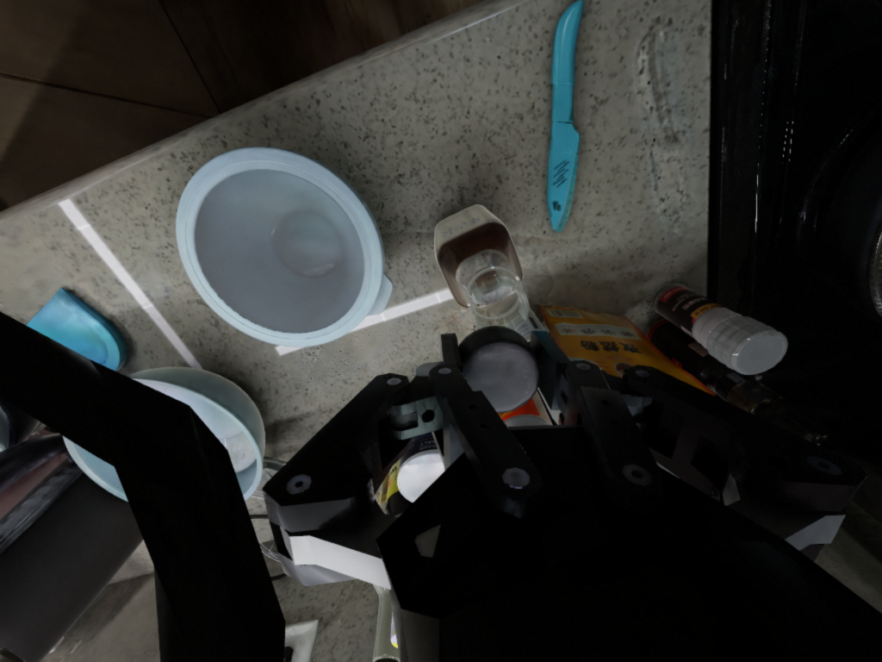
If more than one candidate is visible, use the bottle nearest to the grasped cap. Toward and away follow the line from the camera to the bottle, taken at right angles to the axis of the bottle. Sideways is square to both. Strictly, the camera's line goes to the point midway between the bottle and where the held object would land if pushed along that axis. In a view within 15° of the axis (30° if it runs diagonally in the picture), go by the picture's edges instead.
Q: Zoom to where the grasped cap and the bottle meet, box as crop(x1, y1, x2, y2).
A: crop(380, 240, 560, 420)
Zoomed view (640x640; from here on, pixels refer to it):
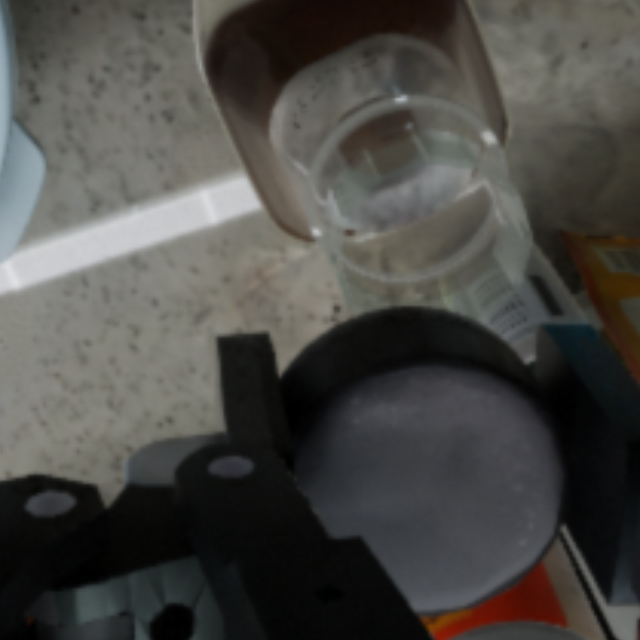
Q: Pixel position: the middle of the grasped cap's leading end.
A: [401, 435]
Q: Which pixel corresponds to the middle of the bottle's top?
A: [431, 252]
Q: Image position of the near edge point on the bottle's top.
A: [398, 163]
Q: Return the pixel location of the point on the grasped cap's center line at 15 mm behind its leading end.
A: [421, 486]
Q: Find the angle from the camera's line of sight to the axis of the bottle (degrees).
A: 26°
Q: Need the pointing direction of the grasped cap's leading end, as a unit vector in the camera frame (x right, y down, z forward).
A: [-0.03, -0.35, 0.94]
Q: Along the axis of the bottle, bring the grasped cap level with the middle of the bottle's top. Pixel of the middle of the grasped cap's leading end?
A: [360, 304]
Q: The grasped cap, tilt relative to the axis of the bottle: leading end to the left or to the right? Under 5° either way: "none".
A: none
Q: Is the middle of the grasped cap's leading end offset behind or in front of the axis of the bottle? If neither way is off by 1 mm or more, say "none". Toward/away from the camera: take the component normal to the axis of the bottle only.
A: behind
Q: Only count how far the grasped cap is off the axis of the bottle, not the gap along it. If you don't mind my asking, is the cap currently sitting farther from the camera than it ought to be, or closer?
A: farther
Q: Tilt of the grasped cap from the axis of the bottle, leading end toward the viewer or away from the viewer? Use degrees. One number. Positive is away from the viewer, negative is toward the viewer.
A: 5
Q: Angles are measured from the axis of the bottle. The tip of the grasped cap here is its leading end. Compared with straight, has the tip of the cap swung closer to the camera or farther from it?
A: farther
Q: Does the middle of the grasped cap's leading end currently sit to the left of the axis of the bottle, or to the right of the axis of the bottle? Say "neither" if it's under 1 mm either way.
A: left
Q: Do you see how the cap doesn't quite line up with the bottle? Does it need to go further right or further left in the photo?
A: It needs to go further right.
